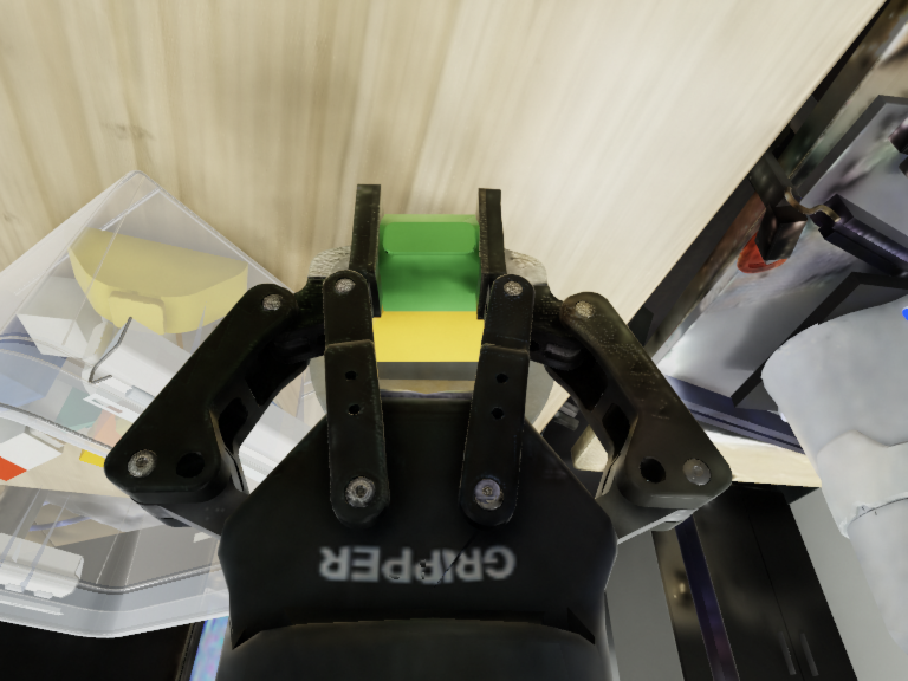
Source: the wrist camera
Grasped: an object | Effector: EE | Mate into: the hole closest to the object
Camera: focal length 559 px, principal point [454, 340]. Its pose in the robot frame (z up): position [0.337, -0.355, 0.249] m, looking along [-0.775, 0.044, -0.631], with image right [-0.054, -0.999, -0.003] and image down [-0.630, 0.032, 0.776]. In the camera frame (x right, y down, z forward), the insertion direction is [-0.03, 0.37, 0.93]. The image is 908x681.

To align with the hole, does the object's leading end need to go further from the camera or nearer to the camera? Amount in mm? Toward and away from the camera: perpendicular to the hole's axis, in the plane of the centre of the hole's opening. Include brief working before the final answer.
Leading end at [432, 326], hole at [433, 345]
Gap along the axis ≈ 14.8 mm
Pushed straight in, it lands at [433, 339]
Its miss has a component of 6.0 px further from the camera
Scale that way ≈ 2.06 px/mm
Offset = 6.0 / 2.06 = 2.9 mm
Answer: 2.9 mm nearer
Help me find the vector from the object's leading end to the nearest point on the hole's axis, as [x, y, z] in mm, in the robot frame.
[-0.9, -0.3, 2.8]
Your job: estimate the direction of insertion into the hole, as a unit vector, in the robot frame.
[-0.95, 0.08, -0.30]
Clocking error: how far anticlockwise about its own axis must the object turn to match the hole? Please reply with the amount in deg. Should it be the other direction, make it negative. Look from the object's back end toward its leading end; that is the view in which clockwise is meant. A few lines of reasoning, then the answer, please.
Across its leading end, its midline runs from [357, 326] to [507, 326]
Matched to the hole, that would run from [357, 325] to [507, 327]
So it's rolled about 1° anticlockwise
Answer: -1
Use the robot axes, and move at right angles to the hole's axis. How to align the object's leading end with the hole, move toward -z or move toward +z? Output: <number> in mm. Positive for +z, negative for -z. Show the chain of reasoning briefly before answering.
Move to the right ≈ 0.3 mm, along [-0.08, -1.00, -0.04]
Move further from the camera ≈ -2.9 mm, along [0.30, 0.01, -0.95]
z: 0.3 × -0.04 + -2.9 × -0.95 = 2.7 mm
Answer: 2.7
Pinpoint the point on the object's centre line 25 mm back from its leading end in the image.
[431, 300]
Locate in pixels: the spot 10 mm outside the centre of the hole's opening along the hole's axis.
[433, 336]
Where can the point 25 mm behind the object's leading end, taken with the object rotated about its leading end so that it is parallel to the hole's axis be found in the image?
[432, 301]
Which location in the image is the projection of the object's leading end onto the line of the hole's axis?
[433, 332]
